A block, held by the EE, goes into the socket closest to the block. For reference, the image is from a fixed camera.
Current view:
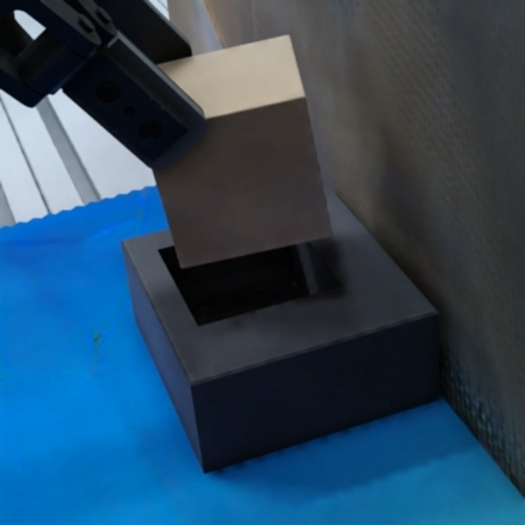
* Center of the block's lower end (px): [251, 213]
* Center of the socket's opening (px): [246, 267]
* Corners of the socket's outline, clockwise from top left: [157, 249], [289, 215], [343, 285], [198, 326]
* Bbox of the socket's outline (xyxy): [157, 215, 343, 326]
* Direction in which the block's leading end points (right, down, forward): [0.20, 0.81, 0.54]
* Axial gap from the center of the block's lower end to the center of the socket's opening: 20.6 mm
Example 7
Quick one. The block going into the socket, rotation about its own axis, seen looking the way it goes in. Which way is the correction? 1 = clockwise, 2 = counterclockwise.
2
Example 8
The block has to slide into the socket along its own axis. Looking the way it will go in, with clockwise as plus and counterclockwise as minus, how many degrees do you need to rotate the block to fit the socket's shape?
-15°
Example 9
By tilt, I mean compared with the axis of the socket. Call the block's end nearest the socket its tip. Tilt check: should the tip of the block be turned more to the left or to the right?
left
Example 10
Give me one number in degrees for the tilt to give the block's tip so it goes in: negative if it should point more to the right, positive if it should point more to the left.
+7°
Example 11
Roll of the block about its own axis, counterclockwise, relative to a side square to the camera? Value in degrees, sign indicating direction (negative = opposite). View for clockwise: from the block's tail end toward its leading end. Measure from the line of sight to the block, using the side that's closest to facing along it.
-3
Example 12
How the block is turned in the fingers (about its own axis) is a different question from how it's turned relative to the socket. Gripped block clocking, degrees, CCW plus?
-3°
